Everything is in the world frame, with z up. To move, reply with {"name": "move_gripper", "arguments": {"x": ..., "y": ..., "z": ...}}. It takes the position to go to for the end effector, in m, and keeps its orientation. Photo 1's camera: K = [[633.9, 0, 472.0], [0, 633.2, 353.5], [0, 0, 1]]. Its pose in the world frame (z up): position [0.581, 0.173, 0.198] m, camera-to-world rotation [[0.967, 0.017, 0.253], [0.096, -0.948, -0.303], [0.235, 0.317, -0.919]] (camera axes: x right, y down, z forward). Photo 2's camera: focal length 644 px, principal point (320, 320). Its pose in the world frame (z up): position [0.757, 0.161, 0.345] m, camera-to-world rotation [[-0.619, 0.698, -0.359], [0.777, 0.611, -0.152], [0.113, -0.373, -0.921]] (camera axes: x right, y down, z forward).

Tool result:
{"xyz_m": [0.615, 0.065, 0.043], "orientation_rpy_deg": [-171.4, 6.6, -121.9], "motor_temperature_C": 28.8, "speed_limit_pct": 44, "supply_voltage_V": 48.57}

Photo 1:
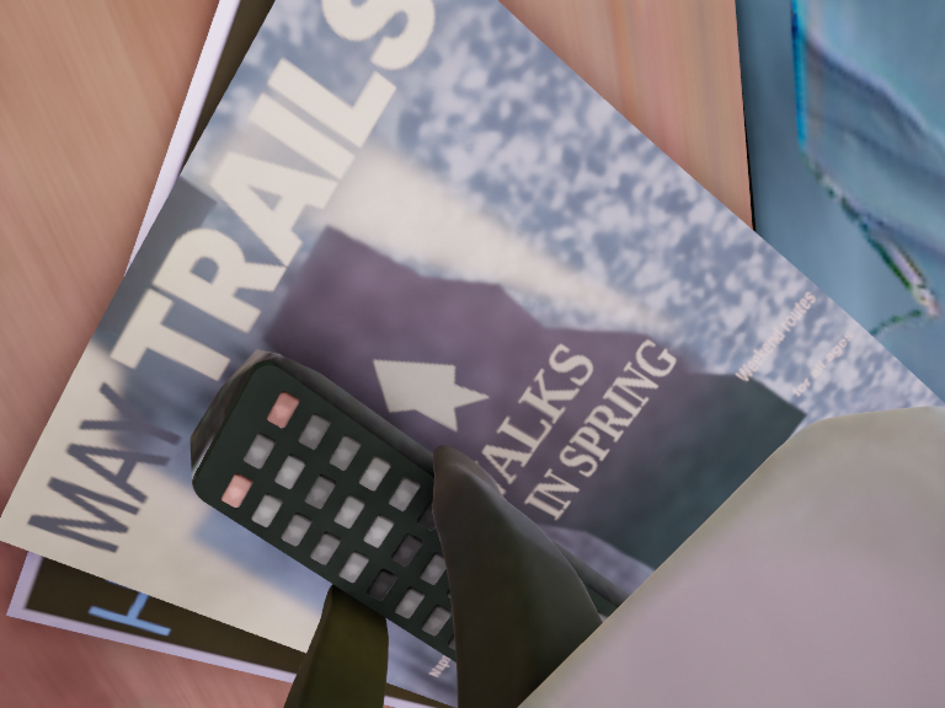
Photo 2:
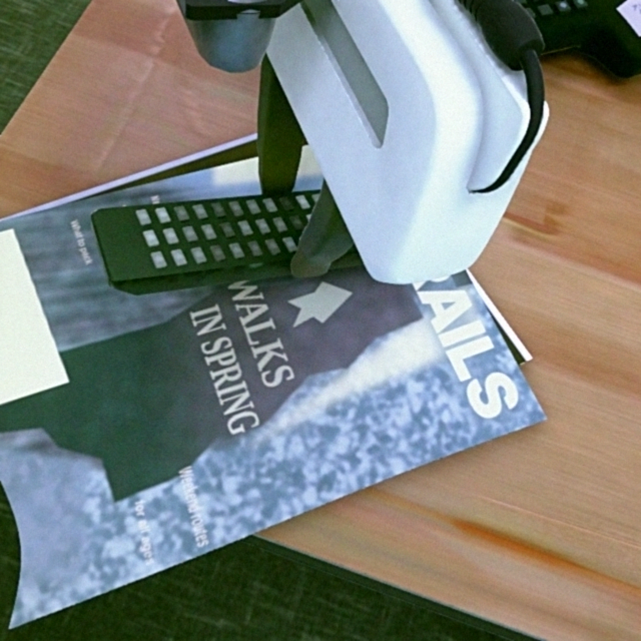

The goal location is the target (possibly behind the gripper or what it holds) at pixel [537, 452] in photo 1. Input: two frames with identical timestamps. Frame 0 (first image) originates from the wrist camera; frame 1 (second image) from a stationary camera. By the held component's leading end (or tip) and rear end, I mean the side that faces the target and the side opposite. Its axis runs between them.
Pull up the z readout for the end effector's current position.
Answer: 0.043

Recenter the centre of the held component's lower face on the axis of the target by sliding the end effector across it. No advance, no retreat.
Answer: {"name": "move_gripper", "arguments": {"x": 0.647, "y": 0.082, "z": 0.043}}

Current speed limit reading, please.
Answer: 44%

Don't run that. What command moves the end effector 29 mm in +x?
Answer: {"name": "move_gripper", "arguments": {"x": 0.644, "y": 0.065, "z": 0.043}}
